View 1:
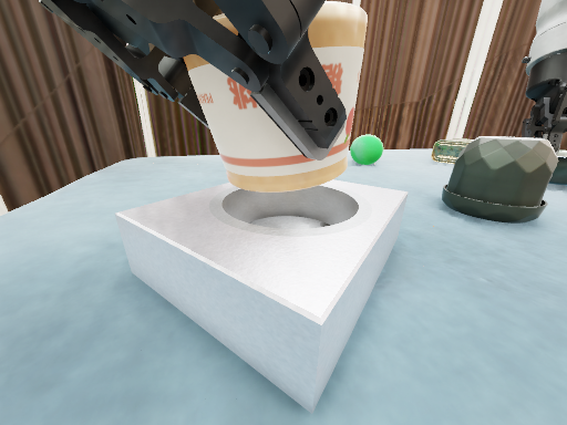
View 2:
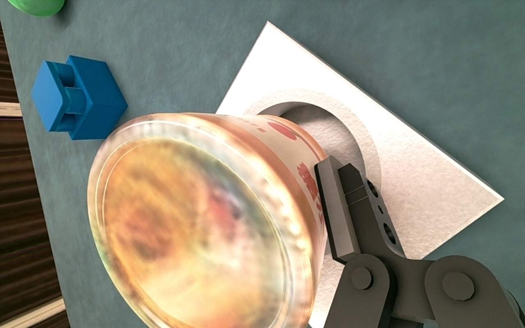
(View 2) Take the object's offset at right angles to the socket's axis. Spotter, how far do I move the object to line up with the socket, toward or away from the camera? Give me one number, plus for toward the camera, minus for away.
+5.7 mm

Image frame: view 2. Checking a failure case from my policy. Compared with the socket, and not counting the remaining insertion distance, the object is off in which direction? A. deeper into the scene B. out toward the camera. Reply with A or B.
A

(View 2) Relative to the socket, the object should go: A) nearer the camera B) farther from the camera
A

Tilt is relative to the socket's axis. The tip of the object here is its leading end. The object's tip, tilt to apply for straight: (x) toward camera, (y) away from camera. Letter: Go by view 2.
x

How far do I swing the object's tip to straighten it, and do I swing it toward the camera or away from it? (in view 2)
3°, toward the camera

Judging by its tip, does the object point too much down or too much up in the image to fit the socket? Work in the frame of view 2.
up
